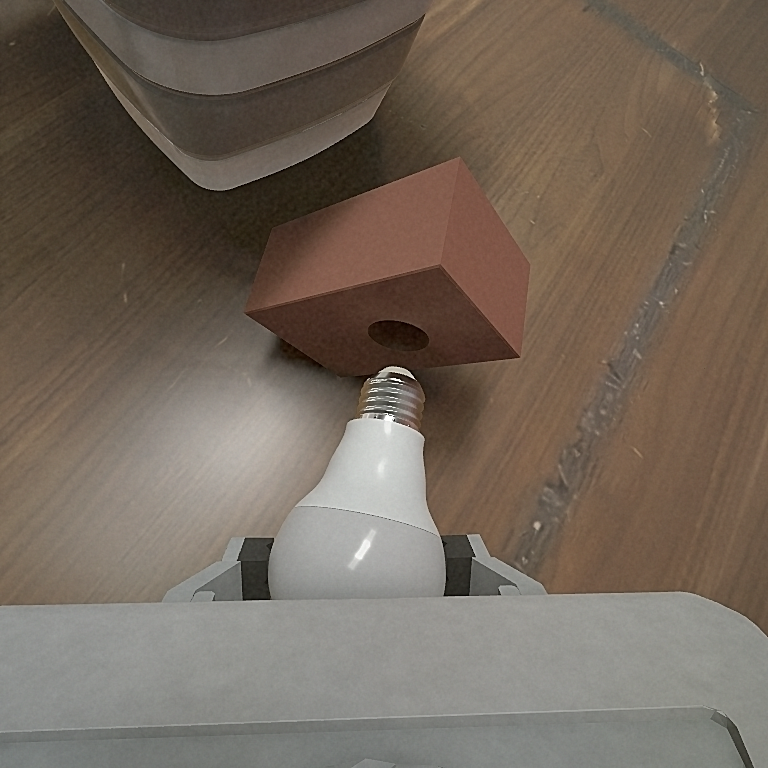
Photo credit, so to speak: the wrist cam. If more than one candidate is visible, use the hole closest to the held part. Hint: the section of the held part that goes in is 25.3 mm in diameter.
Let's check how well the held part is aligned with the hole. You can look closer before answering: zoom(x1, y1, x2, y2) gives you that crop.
zoom(220, 280, 620, 680)
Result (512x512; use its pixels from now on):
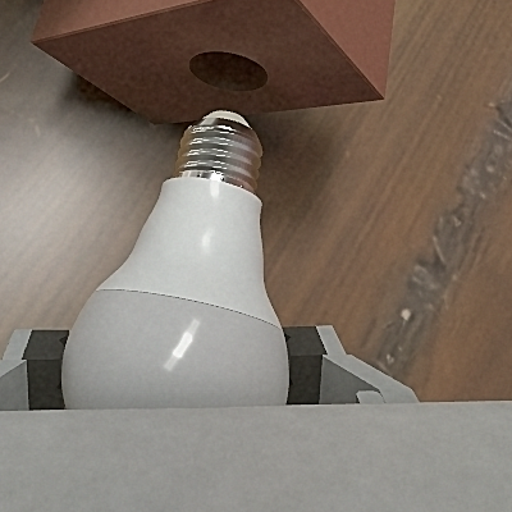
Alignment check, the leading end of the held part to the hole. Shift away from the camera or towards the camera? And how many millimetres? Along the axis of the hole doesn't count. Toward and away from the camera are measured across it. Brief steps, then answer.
Leading end at x=228, y=113, hole at x=228, y=72
Gap along the axis ≈ 16.9 mm
Pushed straight in, it lands at x=238, y=66
Its miss has a component of 7.9 px towards the camera
Scale that way ≈ 1.43 px/mm
Offset = 7.9 / 1.43 = 5.5 mm
=> Away, 5.5 mm
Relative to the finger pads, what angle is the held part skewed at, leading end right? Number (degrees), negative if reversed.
12
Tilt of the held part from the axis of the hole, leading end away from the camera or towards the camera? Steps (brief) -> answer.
Leading end at x=228, y=113
50 mm back along its center line: x=196, y=270
If it were straight, that would be at x=196, y=271
The difference has a component of 0.9 px towards the camera
At about 0.63 px/mm, that's 0.9 / 0.63 = 1.4 mm
Its tail end leans asin(1.4 / 50) = 2° that way, so its leading end points away from the camera
=> Away
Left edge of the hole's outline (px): x=188, y=64
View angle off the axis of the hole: 63 deg
